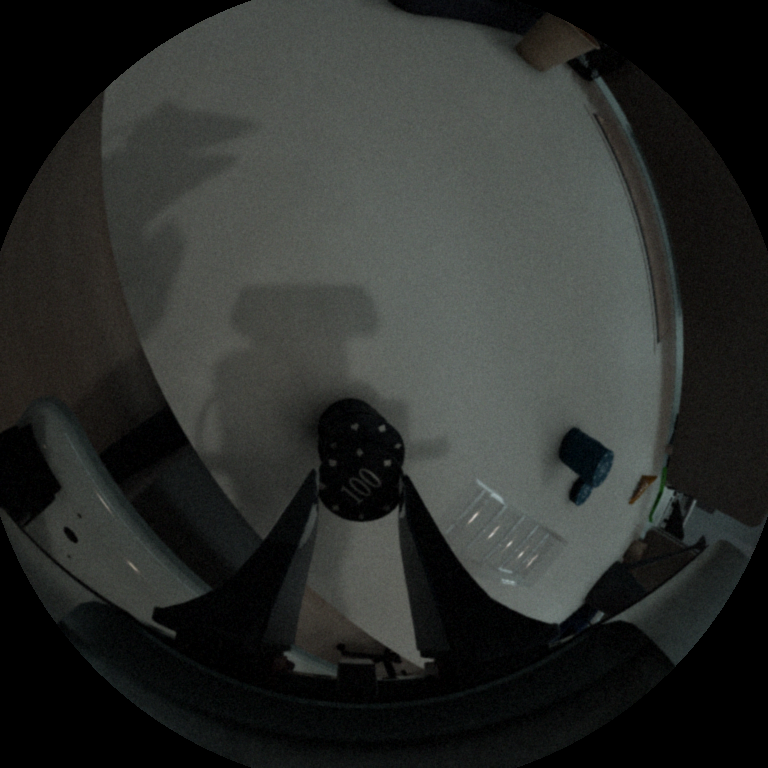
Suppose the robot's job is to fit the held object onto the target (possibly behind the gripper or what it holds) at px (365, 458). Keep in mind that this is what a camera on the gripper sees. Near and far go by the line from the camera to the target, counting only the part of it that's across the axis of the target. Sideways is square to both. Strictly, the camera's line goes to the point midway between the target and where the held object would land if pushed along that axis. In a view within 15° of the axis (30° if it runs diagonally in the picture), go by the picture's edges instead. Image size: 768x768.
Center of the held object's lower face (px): [360, 483]
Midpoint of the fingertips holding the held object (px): [360, 482]
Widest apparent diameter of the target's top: 84 px
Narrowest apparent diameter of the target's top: 72 px
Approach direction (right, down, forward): [-0.29, -0.20, 0.94]
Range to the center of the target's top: 12.9 cm
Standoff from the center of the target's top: 8.4 mm
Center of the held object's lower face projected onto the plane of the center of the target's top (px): [356, 474]

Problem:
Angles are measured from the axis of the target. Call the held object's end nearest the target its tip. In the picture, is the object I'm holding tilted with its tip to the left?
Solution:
No

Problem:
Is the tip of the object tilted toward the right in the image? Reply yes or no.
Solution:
yes

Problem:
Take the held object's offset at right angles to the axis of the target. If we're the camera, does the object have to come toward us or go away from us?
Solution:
toward us

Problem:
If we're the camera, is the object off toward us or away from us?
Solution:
away from us

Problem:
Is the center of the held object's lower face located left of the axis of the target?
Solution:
Yes

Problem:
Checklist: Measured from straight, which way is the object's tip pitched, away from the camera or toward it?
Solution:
The tip is pitched 8° away from the camera.

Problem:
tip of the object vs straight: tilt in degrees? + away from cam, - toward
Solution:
+8°

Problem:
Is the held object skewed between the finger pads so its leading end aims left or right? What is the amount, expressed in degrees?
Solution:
Can't tell exactly from this view: probably between 18 degrees left and 17 degrees right. I'd look again from closer, or from another side.
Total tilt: 14 degrees
